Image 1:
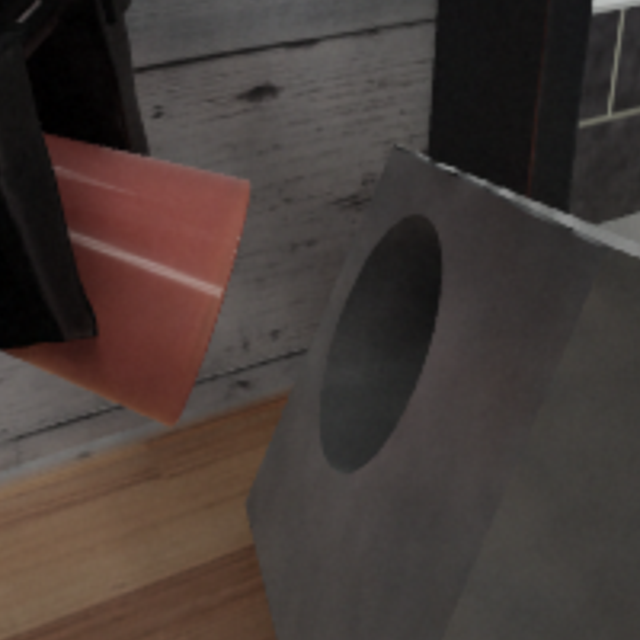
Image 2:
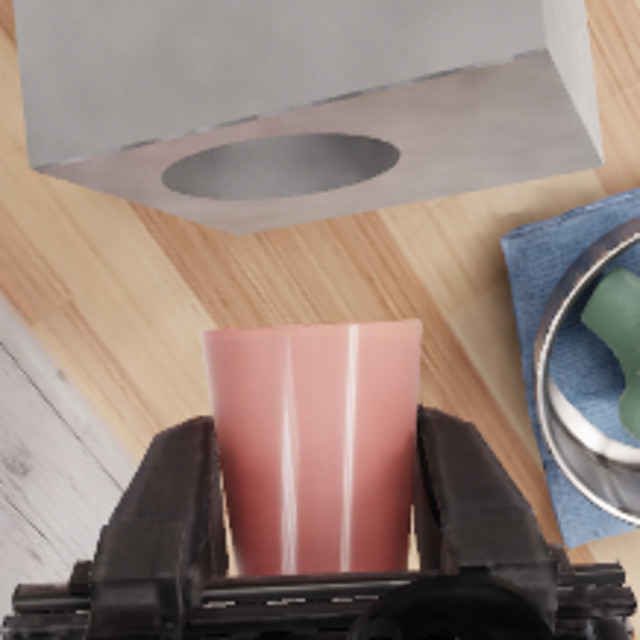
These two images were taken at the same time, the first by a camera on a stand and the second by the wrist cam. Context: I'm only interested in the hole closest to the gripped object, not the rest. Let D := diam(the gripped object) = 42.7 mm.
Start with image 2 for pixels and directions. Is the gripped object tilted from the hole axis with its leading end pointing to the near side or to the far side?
near side

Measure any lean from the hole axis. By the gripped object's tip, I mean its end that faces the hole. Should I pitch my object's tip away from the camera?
Yes.

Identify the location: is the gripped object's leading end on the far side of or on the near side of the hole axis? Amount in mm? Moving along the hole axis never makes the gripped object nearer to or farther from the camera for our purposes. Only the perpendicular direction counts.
far side, 3.1 mm

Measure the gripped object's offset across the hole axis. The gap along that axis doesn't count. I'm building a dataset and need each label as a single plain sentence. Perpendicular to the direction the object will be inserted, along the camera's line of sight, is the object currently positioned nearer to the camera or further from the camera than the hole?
It is positioned further from the camera.

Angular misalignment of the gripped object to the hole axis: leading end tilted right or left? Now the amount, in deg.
right, 3 degrees

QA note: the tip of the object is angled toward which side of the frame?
Right
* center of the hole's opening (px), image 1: (375, 338)
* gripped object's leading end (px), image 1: (211, 300)
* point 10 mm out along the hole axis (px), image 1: (323, 318)
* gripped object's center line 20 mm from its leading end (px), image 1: (100, 263)
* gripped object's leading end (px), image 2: (311, 324)
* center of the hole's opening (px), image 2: (281, 170)
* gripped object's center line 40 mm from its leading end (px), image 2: (320, 530)
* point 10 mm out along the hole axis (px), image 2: (287, 222)
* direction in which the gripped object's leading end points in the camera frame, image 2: [-0.05, -1.00, -0.05]
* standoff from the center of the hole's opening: 29.7 mm
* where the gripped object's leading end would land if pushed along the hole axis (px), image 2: (294, 173)
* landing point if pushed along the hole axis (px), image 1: (369, 360)

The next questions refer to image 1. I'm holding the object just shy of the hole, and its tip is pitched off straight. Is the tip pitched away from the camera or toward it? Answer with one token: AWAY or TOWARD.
TOWARD

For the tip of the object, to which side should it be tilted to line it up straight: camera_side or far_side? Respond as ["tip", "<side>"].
["tip", "far_side"]
